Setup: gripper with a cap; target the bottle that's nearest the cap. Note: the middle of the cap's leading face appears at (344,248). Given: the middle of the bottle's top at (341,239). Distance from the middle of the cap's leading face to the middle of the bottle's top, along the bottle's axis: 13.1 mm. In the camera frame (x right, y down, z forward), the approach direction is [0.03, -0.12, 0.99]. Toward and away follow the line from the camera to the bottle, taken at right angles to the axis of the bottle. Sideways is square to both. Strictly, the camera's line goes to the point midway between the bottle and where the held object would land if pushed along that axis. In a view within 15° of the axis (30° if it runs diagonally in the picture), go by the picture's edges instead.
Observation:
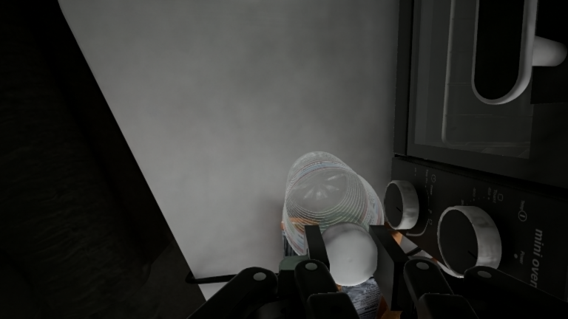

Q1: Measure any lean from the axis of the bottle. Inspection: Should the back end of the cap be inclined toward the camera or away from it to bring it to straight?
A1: The back end should be inclined 4.3° toward the camera.
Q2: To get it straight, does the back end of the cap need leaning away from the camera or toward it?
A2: Toward the camera
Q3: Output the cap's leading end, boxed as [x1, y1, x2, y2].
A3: [316, 221, 373, 275]
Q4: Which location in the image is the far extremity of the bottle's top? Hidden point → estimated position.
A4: (351,263)
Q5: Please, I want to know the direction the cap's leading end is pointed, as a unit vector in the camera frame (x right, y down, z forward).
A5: [-0.02, -0.18, 0.98]
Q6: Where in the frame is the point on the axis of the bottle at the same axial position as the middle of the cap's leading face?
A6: (345,248)
